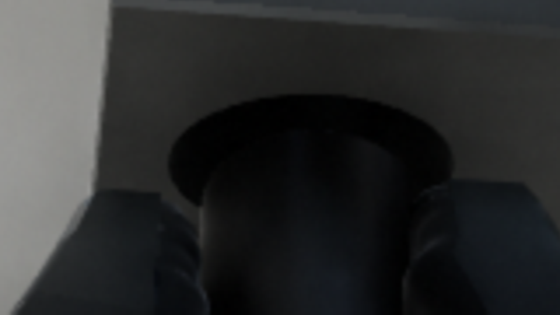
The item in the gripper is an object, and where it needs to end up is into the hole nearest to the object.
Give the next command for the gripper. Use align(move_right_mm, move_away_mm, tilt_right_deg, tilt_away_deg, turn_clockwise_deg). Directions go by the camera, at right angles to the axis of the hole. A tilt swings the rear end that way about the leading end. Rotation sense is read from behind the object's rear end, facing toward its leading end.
align(-0.1, 2.0, 0, 15, 0)

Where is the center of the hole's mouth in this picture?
(311, 168)

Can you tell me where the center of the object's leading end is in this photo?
(312, 207)

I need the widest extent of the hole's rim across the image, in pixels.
286 px

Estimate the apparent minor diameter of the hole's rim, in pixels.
140 px

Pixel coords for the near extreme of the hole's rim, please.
(311, 93)

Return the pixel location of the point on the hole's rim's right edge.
(454, 168)

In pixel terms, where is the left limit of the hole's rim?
(168, 168)

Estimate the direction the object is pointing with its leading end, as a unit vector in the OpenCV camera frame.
[0.00, -0.53, 0.85]

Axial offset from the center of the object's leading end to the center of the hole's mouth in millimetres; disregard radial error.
3.9 mm

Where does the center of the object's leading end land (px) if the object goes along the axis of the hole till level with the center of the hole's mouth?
(312, 153)

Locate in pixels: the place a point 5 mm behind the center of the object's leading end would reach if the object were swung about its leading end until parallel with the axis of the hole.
(312, 279)
